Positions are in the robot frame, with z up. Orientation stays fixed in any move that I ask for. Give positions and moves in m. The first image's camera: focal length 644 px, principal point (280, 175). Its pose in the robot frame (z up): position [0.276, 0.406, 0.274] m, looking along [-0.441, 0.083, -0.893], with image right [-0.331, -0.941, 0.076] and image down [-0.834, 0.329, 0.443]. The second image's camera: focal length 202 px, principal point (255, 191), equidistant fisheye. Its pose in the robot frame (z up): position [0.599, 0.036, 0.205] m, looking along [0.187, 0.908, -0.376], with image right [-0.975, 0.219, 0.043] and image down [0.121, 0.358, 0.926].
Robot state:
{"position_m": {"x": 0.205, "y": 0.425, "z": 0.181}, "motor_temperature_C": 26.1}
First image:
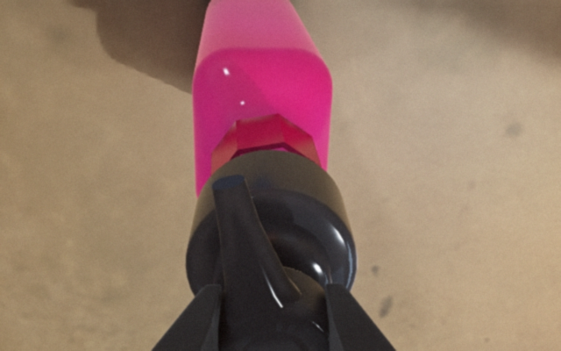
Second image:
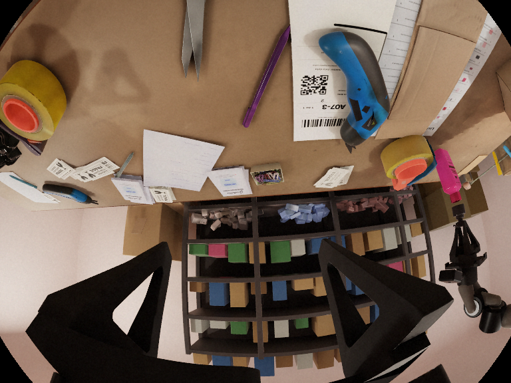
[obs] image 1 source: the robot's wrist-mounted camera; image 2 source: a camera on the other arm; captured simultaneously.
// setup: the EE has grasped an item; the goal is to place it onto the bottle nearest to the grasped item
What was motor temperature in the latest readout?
26.1 C
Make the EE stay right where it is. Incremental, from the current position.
{"x": 0.000, "y": 0.000, "z": 0.000}
